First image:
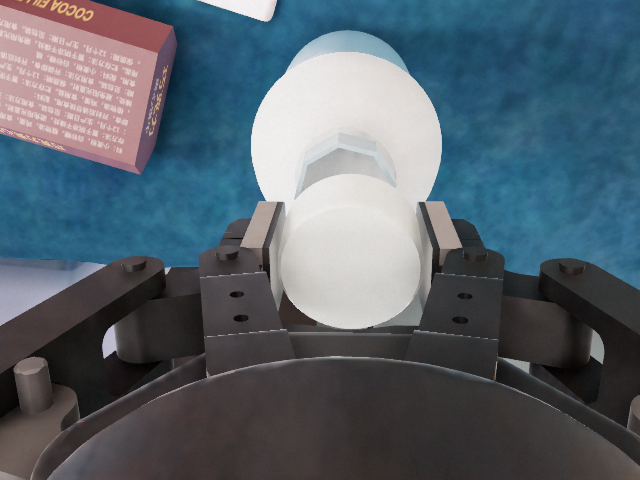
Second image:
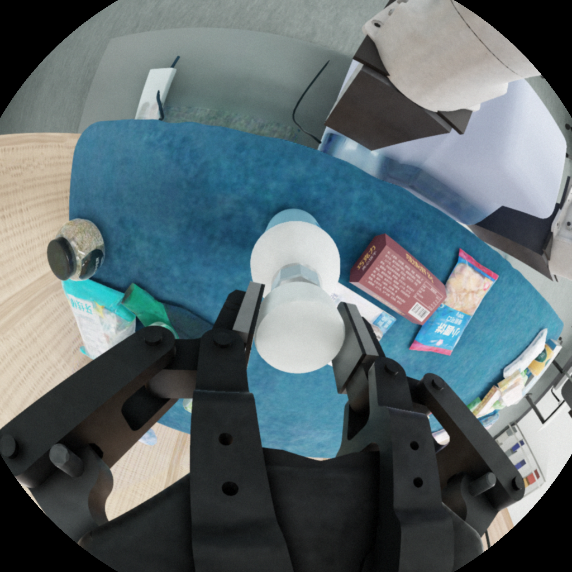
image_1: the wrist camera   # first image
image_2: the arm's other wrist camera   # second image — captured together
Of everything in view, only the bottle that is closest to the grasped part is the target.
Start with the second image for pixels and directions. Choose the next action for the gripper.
Swing the grasped part's back end 3° to the left and 6° further from the camera, pivoting on its leading end. Shift the grasped part 4.4 mm further from the camera. Then guide it straight on.
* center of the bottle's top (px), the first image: [345, 192]
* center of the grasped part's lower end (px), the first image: [351, 237]
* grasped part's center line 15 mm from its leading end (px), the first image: [350, 265]
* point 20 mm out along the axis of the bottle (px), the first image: [344, 214]
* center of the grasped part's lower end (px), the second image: [297, 319]
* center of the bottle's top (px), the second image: [297, 298]
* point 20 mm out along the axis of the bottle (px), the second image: [298, 319]
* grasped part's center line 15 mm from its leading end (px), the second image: [300, 337]
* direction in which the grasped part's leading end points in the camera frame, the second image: [-0.03, -0.35, 0.93]
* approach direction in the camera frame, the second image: [0.02, -0.45, 0.89]
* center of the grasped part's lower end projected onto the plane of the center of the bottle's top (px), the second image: [296, 291]
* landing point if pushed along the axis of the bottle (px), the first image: [351, 205]
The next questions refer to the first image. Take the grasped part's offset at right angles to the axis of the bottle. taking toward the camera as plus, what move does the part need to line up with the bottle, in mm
+4.1 mm
